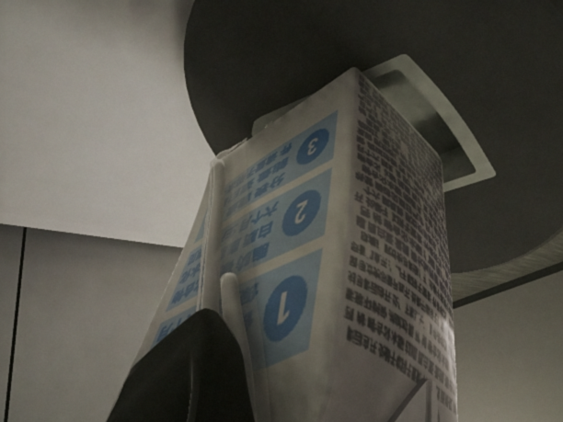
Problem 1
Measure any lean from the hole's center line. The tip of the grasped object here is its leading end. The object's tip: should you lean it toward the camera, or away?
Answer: toward
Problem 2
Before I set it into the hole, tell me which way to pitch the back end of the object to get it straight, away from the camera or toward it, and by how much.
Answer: Away from the camera by 13.0°
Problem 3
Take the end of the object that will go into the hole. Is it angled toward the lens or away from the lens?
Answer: Away from the lens
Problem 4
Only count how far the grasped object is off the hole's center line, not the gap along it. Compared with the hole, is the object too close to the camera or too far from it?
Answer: Too close
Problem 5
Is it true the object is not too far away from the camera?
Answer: Yes
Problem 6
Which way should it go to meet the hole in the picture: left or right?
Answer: Right
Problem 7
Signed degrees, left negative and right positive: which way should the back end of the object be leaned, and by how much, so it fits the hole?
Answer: -12.7°
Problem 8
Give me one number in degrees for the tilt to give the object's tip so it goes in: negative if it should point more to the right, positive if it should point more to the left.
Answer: -12.7°
